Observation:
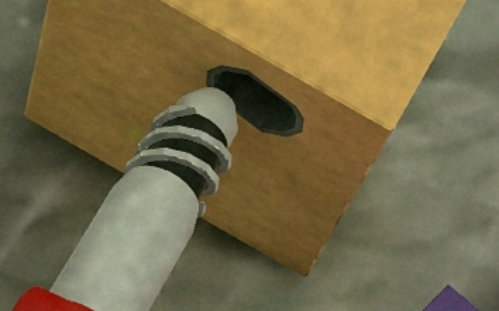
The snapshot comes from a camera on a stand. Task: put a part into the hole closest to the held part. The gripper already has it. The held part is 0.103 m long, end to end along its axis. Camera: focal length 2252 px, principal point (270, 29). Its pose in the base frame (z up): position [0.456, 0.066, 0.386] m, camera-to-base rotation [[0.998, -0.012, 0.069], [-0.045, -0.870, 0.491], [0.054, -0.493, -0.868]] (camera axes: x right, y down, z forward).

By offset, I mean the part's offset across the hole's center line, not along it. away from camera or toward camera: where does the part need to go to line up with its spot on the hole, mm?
away from camera, 1.8 mm
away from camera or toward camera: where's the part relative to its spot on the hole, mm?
toward camera, 1.8 mm
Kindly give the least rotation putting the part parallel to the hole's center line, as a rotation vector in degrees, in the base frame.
[10, -6, -3]
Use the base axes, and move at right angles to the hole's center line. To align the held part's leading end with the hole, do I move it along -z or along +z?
-z
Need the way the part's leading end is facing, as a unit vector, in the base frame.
[0.44, 0.88, -0.20]
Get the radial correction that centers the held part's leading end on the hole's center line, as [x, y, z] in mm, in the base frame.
[4.2, -2.4, -2.8]
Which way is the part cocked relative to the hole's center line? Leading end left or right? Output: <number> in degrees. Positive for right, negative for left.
-1
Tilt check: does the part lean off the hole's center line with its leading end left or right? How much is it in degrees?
Left, 1°
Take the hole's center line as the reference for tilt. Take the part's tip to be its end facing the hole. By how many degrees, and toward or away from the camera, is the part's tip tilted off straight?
12 degrees, away from the camera.
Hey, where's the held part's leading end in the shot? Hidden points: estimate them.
(216, 101)
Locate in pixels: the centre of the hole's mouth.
(254, 101)
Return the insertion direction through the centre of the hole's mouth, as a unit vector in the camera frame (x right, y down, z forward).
[0.46, -0.76, 0.46]
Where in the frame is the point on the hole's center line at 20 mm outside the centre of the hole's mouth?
(196, 197)
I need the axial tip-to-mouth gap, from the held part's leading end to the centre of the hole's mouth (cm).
0.43 cm
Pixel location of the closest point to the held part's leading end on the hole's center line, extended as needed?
(242, 121)
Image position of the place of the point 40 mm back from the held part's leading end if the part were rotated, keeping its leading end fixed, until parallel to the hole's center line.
(94, 300)
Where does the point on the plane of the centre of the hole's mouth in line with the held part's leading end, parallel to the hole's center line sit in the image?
(229, 80)
